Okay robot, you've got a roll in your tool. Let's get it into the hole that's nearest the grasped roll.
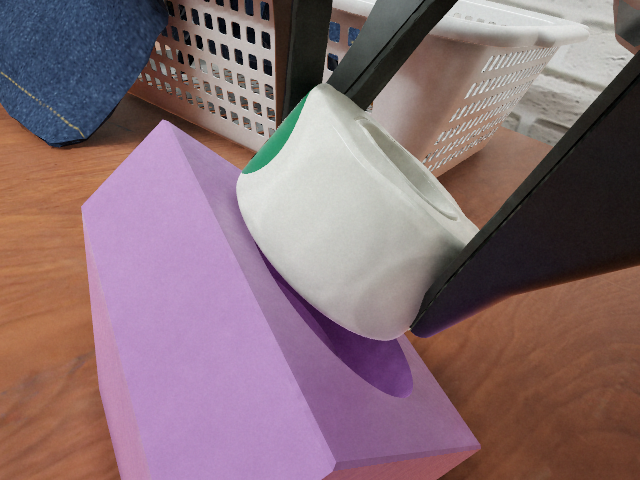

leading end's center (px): (324, 249)

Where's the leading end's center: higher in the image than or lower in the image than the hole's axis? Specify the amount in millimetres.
9.7 mm higher

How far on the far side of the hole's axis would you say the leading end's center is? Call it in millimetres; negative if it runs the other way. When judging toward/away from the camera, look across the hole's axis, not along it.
3.5

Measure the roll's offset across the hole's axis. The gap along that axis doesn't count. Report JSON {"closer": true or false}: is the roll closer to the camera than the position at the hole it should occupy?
{"closer": false}
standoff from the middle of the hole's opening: 4.4 mm
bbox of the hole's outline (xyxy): [249, 206, 412, 397]
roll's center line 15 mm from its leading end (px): (367, 207)
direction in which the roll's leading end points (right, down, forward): [-0.66, 0.66, 0.36]
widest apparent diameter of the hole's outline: 243 px
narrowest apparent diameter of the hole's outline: 65 px
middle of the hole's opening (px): (334, 294)
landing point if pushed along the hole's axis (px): (311, 261)

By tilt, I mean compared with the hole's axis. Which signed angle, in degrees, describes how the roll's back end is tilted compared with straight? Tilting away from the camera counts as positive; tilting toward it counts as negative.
-9°

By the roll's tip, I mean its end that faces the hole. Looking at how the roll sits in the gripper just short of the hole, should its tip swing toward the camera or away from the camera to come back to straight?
Its tip should swing 9° toward the camera.
